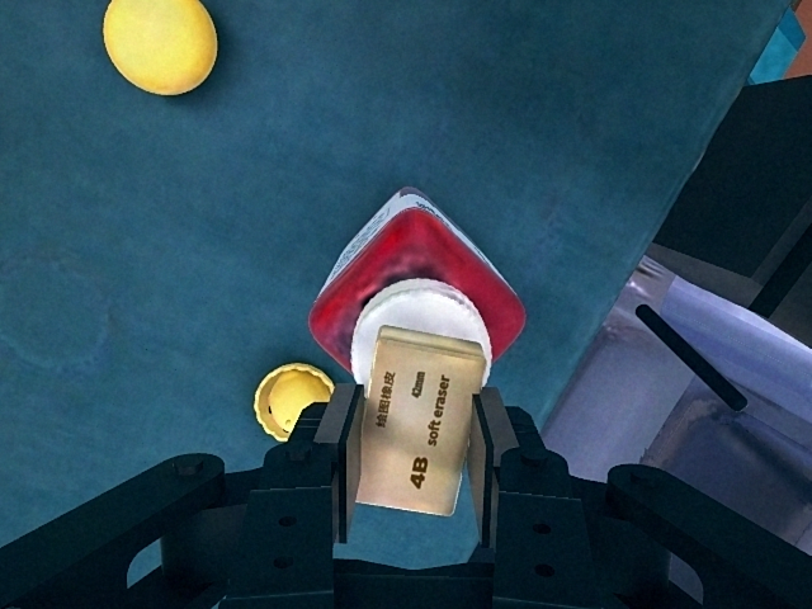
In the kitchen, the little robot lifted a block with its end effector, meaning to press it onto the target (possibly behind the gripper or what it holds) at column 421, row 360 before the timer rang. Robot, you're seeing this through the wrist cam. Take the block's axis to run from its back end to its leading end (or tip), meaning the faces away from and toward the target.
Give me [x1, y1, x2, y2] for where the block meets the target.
[240, 200, 580, 540]
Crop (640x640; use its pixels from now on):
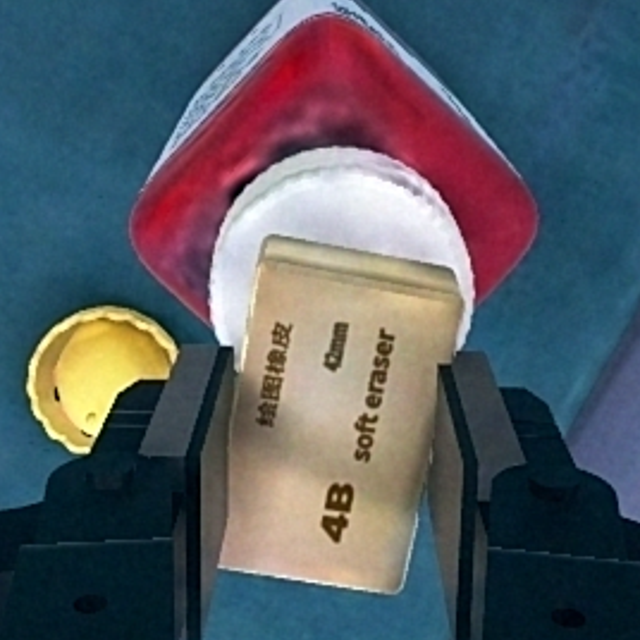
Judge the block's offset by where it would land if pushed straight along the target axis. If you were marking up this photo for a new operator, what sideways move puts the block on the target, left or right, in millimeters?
Right, 2.5 mm
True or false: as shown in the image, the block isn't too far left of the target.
False
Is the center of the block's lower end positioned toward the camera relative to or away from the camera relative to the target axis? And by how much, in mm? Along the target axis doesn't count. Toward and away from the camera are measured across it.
9.4 mm away
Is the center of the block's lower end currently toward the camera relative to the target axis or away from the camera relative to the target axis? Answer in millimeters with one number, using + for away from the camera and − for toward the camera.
9.4
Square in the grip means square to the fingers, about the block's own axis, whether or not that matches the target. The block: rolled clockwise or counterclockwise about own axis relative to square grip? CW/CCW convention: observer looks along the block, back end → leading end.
clockwise
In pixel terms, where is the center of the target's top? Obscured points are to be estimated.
x=342, y=301
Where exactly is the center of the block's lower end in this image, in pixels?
x=332, y=397
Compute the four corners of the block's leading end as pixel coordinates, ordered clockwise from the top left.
x=263, y=232, x=458, y=266, x=397, y=551, x=213, y=520
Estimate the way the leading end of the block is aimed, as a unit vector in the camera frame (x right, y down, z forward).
[0.02, -0.24, 0.97]
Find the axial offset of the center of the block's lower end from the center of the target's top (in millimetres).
12.8
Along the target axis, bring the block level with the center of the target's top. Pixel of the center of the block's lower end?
x=330, y=362
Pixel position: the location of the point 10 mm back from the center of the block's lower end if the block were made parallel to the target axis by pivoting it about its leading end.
x=334, y=427
